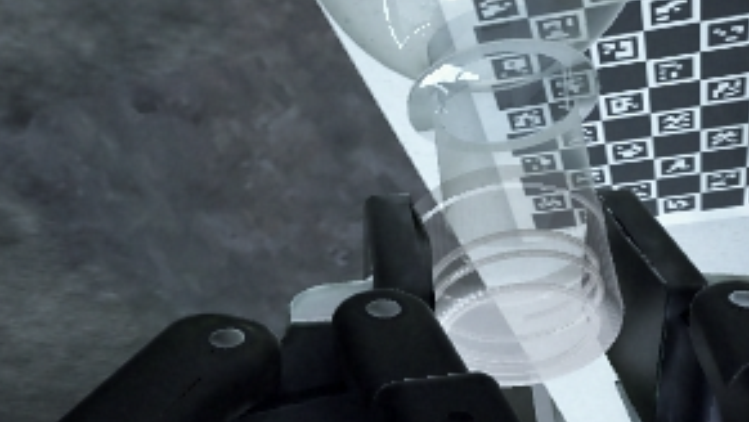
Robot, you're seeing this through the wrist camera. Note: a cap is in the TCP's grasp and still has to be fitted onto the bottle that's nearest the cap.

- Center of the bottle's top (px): (504, 111)
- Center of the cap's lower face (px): (502, 229)
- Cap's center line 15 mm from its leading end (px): (515, 311)
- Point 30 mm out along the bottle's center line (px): (531, 281)
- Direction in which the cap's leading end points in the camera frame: [-0.04, -0.76, 0.65]
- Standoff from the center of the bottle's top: 1.99 cm
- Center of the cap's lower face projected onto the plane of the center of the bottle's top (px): (486, 121)
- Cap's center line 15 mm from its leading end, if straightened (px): (515, 320)
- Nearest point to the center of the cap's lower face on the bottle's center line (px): (521, 220)

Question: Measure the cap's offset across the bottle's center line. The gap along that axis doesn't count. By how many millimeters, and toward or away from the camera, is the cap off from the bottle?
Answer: 2.2 mm away from the camera.

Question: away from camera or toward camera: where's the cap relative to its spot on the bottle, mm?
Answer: away from camera, 2.2 mm

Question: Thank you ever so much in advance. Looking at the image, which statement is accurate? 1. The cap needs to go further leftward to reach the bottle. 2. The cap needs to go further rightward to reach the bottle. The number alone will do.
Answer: 2

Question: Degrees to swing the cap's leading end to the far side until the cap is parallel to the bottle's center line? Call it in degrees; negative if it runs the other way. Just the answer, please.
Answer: -10.7

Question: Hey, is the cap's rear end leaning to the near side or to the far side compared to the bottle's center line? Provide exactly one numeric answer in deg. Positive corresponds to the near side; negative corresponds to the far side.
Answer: 10.7
